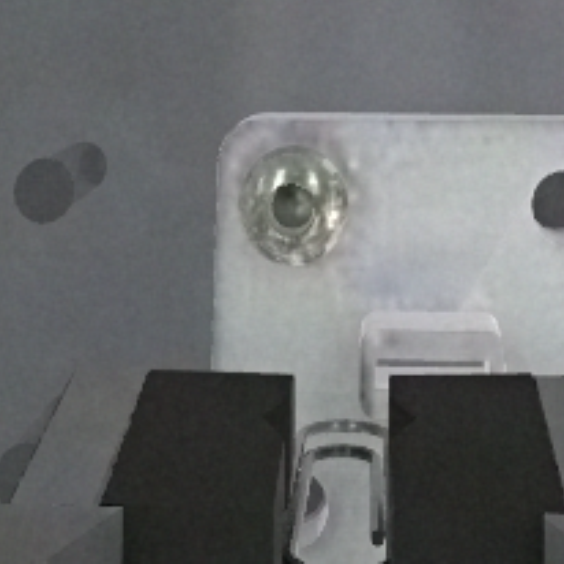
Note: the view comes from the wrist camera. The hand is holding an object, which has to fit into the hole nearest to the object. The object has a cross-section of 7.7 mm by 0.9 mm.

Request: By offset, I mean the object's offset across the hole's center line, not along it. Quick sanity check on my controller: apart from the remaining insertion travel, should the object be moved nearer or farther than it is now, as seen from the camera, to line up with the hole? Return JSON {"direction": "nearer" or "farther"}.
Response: {"direction": "nearer"}
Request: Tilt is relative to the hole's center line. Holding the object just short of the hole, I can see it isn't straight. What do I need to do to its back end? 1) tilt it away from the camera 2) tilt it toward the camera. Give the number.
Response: 1
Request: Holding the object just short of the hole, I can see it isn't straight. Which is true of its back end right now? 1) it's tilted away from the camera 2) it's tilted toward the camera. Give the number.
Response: 2
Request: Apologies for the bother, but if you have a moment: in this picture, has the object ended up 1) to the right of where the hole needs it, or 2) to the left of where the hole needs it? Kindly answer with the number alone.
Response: 2
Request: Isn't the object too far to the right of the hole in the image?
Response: No
